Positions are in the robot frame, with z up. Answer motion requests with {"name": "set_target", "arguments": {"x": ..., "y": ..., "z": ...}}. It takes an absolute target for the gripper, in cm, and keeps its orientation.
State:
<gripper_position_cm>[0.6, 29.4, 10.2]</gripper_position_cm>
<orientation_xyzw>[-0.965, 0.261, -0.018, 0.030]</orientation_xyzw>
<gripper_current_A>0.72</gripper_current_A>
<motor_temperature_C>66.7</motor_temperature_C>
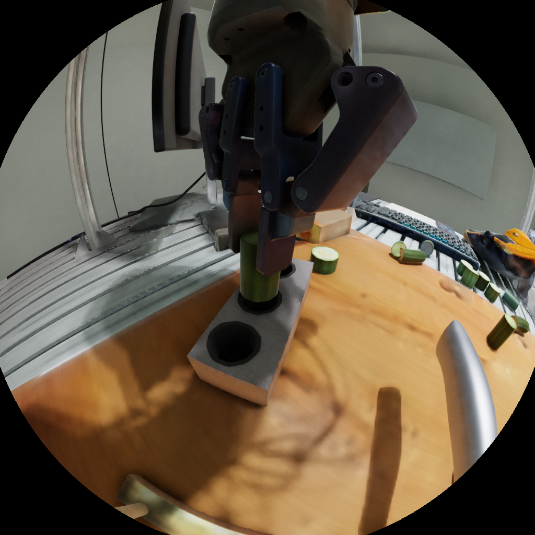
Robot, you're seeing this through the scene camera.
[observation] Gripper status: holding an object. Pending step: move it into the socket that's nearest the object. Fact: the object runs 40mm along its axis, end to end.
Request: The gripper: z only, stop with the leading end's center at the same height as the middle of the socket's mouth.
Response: {"name": "set_target", "arguments": {"x": 0.6, "y": 29.4, "z": 9.3}}

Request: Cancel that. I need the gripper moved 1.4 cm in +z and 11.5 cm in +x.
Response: {"name": "set_target", "arguments": {"x": 12.1, "y": 29.4, "z": 11.6}}
